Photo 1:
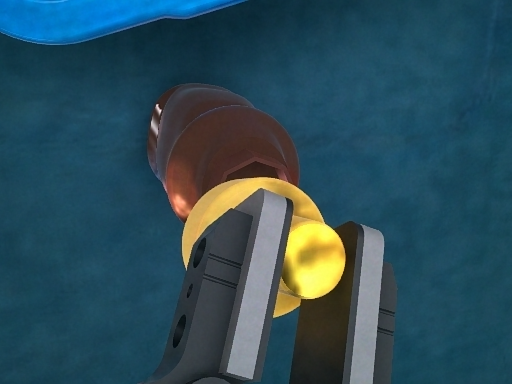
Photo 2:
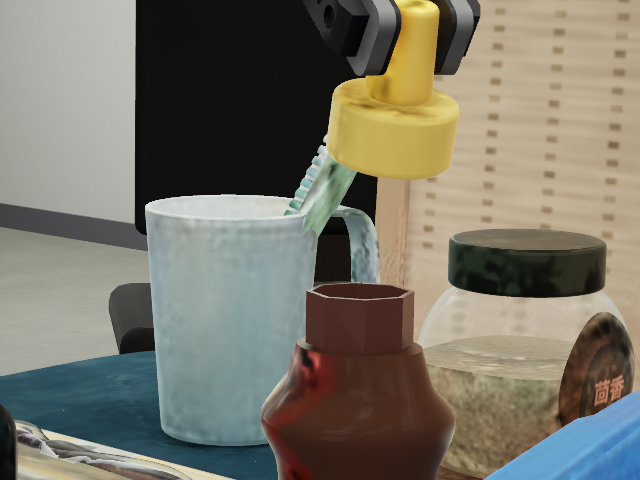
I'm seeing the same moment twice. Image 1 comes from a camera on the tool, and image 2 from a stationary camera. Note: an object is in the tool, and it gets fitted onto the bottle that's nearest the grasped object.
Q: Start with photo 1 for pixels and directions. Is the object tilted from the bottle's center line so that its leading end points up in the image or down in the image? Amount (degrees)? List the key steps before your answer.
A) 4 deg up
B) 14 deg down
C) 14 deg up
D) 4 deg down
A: Leading end at (243, 243)
30 mm back along its center line: (284, 253)
If it were straight, that would be at (272, 286)
The difference has a component of 29.8 px up in the image
At about 4.09 px/mm, that's 29.8 / 4.09 = 7.3 mm
Its back end leans asin(7.3 / 30) = 14° that way, so its leading end points down in the image
Answer: B
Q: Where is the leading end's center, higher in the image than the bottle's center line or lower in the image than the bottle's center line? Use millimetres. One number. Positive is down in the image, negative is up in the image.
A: 1.7
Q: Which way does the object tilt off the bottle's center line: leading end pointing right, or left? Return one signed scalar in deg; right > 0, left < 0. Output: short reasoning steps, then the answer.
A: Leading end at (243, 243)
30 mm back along its center line: (284, 253)
If it were straight, that would be at (272, 286)
The difference has a component of 13.3 px right
At about 4.24 px/mm, that's 13.3 / 4.24 = 3.1 mm
Its back end leans asin(3.1 / 30) = 6° that way, so its leading end points left
Answer: -6
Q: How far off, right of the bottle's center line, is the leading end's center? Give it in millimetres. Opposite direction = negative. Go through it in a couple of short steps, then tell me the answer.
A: Leading end at (243, 243), bottle at (256, 200)
Gap along the axis ≈ 35.9 mm
Pushed straight on, it lands at (219, 207)
Its miss has a component of 36.4 px left
Scale that way ≈ 2.92 px/mm
Offset = 36.4 / 2.92 = 12.5 mm
Answer: -12.5
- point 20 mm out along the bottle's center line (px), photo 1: (271, 217)
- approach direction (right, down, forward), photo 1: [-0.24, -0.25, 0.94]
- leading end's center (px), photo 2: (388, 158)
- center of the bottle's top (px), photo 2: (360, 290)
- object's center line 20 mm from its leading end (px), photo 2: (397, 91)
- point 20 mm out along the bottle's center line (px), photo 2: (361, 219)
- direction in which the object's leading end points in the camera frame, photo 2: [-0.12, 0.92, 0.38]
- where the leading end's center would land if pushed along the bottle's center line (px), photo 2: (385, 284)
